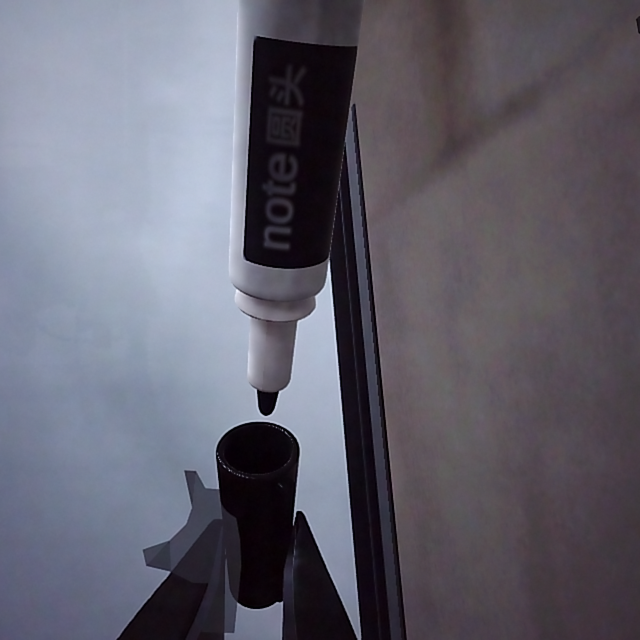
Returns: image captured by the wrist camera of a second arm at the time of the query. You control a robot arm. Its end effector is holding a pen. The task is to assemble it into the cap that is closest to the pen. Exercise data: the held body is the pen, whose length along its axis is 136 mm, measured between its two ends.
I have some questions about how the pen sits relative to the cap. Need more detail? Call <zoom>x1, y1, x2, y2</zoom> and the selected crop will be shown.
<zoom>90, 230, 380, 520</zoom>
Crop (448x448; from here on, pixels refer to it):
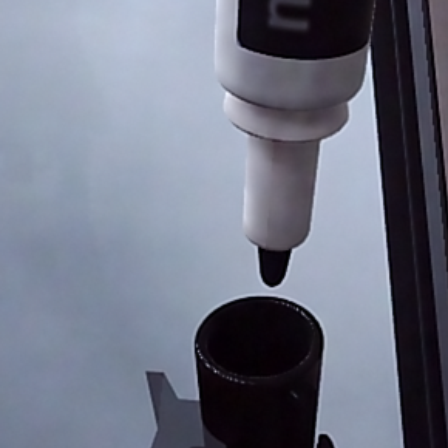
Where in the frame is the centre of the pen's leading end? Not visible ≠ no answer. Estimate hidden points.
[271, 284]
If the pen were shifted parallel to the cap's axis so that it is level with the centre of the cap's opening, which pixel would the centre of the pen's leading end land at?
[271, 305]
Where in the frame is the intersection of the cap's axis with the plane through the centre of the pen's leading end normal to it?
[259, 315]
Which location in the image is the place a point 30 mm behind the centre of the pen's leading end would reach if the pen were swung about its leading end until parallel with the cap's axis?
[275, 44]
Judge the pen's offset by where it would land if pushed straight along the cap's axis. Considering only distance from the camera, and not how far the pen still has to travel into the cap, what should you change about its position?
Move it closer to the camera
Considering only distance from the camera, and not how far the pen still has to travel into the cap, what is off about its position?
It is too far from the camera
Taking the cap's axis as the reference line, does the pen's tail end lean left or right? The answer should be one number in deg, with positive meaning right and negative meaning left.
3
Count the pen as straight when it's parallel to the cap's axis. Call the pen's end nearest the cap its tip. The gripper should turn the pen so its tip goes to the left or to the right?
So the tip goes to the right.
